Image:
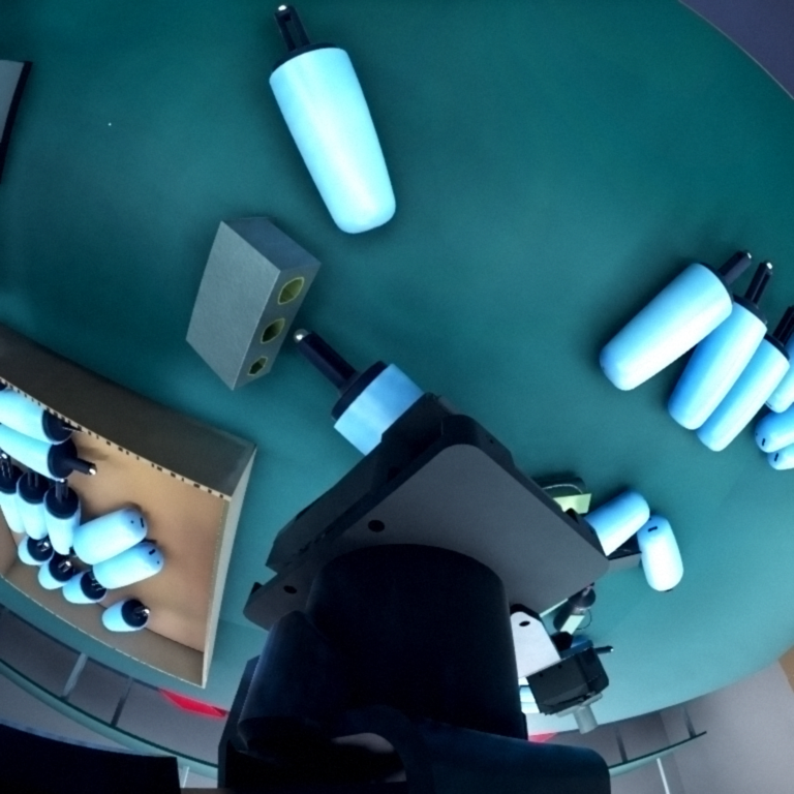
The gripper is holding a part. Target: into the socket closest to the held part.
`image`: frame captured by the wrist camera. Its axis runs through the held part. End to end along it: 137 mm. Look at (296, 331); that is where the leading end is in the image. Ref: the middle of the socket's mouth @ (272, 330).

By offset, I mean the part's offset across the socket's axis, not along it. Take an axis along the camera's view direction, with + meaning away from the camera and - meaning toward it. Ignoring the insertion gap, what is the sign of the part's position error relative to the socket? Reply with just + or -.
+
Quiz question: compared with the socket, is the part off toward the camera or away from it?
Away from it
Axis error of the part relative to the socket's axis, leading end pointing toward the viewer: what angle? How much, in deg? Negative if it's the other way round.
5.8
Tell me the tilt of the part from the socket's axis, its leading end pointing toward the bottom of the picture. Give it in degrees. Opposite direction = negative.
-0.7
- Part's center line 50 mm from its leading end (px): (372, 403)
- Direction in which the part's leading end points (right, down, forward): [-0.73, -0.68, 0.00]
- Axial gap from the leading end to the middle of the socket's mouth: 8 mm
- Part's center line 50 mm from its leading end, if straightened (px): (372, 401)
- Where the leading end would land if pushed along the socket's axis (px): (284, 321)
